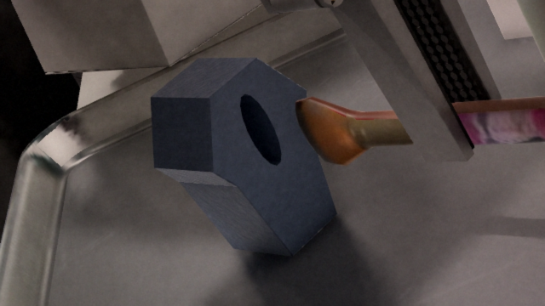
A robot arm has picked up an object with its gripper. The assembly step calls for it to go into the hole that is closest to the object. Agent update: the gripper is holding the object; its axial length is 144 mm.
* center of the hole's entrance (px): [261, 130]
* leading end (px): [306, 132]
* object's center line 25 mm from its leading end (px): [346, 130]
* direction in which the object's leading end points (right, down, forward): [-0.61, 0.03, 0.79]
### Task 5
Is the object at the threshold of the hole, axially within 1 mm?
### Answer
no
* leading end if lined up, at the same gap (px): [314, 132]
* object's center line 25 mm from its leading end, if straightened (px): [347, 134]
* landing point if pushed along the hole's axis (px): [253, 130]
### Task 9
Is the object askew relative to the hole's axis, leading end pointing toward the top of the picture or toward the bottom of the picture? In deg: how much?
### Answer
4 deg down
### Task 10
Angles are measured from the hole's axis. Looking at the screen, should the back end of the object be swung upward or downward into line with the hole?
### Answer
downward
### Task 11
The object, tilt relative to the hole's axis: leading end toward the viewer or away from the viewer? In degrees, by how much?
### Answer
1 deg away
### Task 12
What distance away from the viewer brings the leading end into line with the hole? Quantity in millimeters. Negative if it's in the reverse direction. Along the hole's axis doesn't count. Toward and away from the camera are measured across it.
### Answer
4.2
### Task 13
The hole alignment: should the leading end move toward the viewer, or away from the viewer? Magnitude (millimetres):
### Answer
4.2 mm away
